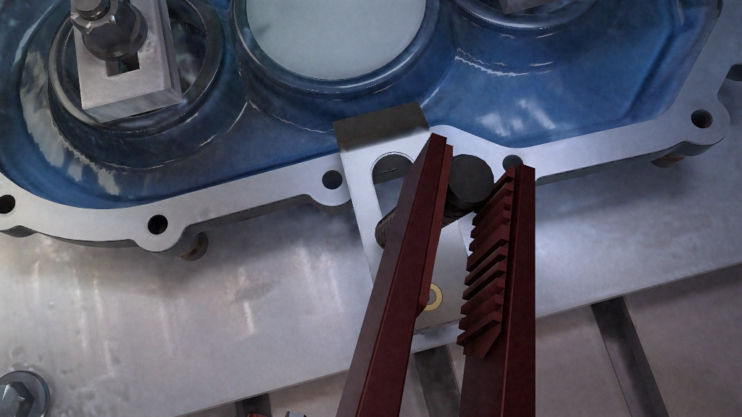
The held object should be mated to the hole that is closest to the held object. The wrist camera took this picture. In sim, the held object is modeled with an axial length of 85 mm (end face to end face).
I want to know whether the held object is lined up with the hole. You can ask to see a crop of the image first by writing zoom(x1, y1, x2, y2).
zoom(220, 40, 570, 390)
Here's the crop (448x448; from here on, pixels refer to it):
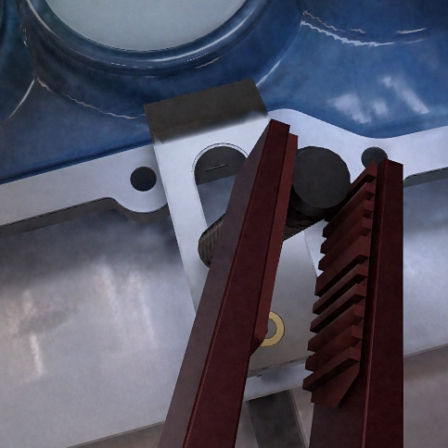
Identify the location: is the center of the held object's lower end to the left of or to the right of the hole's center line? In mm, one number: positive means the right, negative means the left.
-4.4
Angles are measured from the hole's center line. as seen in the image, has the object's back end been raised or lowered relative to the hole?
it's been lowered.
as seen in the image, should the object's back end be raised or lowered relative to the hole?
it should be raised.
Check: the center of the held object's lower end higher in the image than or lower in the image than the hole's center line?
Lower
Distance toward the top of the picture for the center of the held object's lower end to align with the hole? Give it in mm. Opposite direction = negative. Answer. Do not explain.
12.7
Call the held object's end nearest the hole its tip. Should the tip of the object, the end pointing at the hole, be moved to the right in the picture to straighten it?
Yes
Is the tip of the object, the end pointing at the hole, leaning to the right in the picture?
No
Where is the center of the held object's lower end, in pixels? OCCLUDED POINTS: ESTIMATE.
(221, 248)
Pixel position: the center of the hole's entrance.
(234, 215)
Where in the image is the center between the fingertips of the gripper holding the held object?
(314, 173)
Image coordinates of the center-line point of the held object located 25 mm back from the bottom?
(242, 233)
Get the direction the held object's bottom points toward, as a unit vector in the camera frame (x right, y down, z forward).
[-0.20, 0.21, 0.96]
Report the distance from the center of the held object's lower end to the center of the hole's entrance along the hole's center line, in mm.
7.6
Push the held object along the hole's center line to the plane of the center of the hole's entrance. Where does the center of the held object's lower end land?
(221, 253)
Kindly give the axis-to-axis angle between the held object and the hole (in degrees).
15
